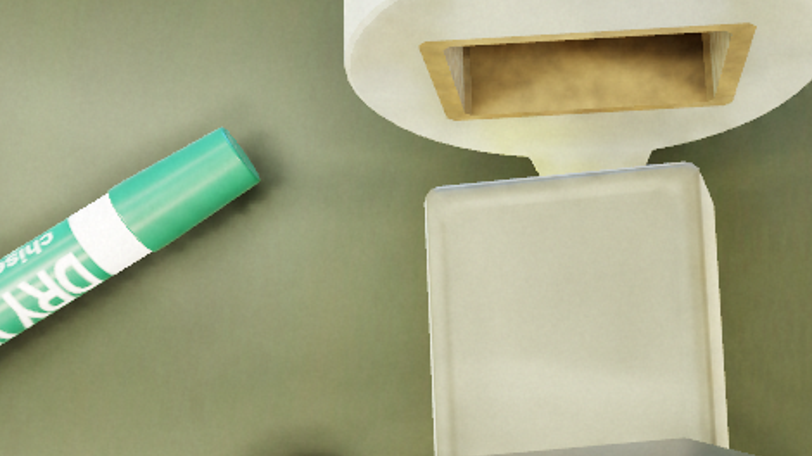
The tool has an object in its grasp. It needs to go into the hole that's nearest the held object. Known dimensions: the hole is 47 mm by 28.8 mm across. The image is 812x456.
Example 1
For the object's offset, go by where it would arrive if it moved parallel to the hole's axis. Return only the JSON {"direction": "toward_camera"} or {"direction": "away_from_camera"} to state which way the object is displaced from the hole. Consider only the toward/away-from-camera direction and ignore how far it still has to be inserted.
{"direction": "away_from_camera"}
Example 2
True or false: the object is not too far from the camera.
False
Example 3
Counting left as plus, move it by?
-3.5 mm
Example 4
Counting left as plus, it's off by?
3.5 mm
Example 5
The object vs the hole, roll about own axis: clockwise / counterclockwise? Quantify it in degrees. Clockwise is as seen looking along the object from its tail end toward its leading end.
11° counterclockwise
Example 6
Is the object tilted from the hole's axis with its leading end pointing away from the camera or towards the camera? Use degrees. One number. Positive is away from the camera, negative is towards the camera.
-6
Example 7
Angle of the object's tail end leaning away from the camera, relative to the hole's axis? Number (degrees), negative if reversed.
6
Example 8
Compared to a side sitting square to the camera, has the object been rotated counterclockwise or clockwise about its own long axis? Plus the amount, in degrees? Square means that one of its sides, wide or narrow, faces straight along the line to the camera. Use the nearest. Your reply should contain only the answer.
12° counterclockwise
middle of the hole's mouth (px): [588, 76]
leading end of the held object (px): [574, 190]
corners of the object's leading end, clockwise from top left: [422, 186], [697, 158], [712, 193], [475, 216]
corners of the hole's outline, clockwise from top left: [441, 47], [733, 30], [713, 101], [465, 115]
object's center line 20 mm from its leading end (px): [580, 304]
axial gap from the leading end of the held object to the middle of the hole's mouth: 19.8 mm
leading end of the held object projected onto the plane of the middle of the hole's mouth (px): [569, 83]
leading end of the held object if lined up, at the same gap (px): [594, 184]
